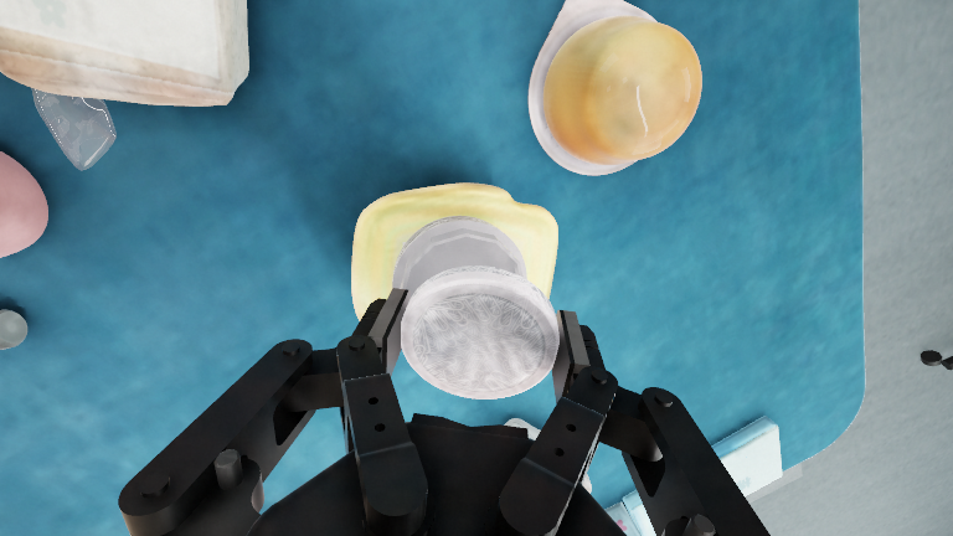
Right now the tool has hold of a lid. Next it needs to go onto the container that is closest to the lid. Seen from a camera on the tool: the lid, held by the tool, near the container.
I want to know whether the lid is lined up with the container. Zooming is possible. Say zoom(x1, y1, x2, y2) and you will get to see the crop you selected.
zoom(290, 160, 600, 470)
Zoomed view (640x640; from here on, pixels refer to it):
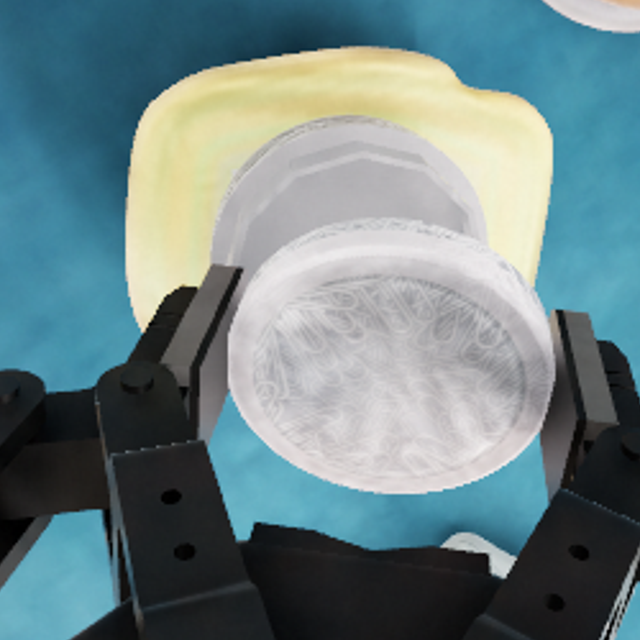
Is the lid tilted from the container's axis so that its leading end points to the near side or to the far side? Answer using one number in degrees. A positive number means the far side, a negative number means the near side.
-5
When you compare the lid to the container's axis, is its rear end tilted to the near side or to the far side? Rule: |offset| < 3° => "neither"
far side
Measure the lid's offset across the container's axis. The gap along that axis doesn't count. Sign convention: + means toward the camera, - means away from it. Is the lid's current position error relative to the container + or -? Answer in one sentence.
The error is -.
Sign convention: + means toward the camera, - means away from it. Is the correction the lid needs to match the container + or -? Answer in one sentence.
The correction is +.
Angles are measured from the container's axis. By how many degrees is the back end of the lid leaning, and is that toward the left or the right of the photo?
19°, toward the left.
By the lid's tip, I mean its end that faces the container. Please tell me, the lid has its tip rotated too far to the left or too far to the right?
Too far to the right.
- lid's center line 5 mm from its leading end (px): (389, 368)
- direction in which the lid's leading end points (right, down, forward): [0.08, -0.54, 0.84]
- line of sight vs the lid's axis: 41°
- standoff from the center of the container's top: 18.7 mm
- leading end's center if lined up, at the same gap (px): (376, 318)
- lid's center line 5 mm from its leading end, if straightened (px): (397, 363)
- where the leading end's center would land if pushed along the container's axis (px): (374, 307)
